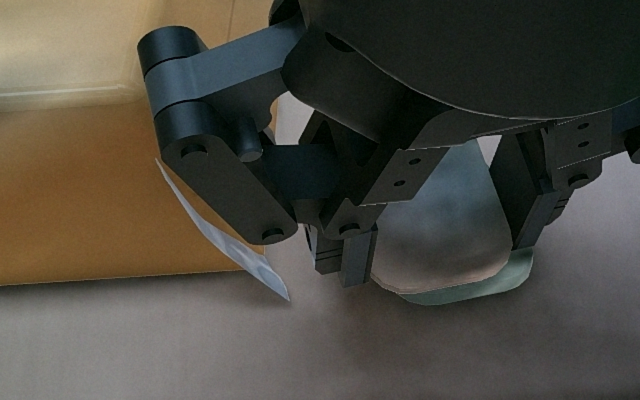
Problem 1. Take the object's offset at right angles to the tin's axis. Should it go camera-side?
No.
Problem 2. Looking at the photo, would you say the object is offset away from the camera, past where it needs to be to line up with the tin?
No
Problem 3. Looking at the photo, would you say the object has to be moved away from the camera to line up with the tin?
Yes
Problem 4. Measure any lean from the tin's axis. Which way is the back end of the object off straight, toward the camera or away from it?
Toward the camera, by 17.7°.
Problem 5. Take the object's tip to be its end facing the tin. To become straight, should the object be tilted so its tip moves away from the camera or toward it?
It should be tilted so its tip moves toward the camera.
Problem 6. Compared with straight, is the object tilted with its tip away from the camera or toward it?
It's tilted with its tip away from the camera.
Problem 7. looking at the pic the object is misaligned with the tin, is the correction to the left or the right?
to the right
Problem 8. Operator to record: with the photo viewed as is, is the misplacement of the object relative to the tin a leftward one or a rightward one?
Leftward
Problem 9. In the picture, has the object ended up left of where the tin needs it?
Yes
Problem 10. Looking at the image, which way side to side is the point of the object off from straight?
Left
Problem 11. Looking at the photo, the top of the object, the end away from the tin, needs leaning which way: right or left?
left
